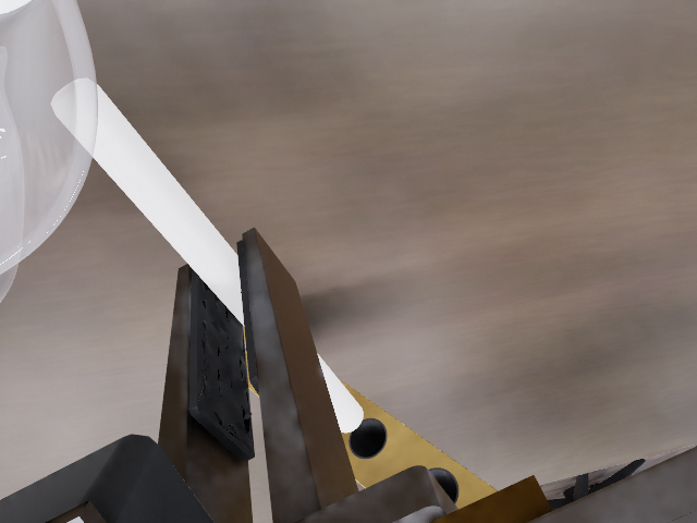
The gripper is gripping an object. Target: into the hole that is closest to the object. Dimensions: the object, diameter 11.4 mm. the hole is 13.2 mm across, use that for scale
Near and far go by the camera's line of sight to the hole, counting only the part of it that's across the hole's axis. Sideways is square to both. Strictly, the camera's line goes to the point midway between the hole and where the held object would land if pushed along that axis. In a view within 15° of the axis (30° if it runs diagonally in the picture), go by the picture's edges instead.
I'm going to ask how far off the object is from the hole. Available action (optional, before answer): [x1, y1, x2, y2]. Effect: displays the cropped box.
[290, 360, 410, 480]
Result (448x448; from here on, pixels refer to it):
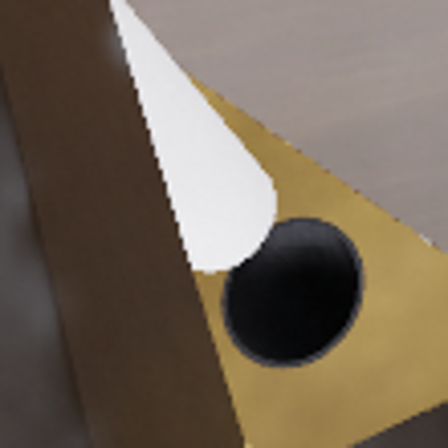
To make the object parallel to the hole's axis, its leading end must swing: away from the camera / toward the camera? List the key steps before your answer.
If it were straight, the object would be seen about 34° from end-on
It's seen about 41° from end-on
Its rear end leans 41 - 34 = 7° away from the camera, so its leading end points toward the camera
=> Away
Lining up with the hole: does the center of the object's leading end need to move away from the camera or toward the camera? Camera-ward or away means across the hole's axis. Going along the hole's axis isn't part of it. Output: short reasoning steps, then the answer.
Leading end at x=224, y=220, hole at x=292, y=291
Gap along the axis ≈ 5.9 mm
Pushed straight in, it lands at x=249, y=243
Its miss has a component of 63.4 px away from the camera
Scale that way ≈ 9.17 px/mm
Offset = 63.4 / 9.17 = 6.9 mm
=> Toward
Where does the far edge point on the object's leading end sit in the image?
x=190, y=189
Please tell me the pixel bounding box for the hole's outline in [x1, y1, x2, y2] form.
[227, 223, 358, 361]
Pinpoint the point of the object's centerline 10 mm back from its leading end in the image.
x=176, y=164
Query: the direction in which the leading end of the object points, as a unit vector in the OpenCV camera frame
[0.43, 0.67, 0.60]
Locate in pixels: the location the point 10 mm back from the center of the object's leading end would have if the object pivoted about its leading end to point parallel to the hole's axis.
x=178, y=177
